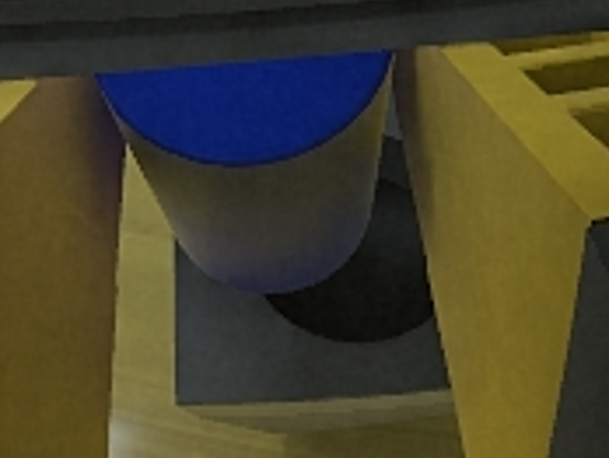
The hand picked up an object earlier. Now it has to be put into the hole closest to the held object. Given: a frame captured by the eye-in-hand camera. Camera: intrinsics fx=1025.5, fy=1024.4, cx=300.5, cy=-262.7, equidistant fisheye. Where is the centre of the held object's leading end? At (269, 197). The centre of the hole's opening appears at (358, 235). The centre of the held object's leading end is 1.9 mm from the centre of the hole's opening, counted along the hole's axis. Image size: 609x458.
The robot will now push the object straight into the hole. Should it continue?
No. Move the object 12.2 mm right and 5.2 mm toward the bottom of the picture. Then guide it straight in.
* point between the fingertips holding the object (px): (248, 47)
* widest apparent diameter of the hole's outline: 227 px
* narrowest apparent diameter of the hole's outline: 210 px
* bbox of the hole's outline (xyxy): [245, 132, 471, 342]
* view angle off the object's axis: 17 deg
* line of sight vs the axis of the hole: 14 deg
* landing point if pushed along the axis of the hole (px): (270, 201)
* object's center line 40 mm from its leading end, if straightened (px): (250, 93)
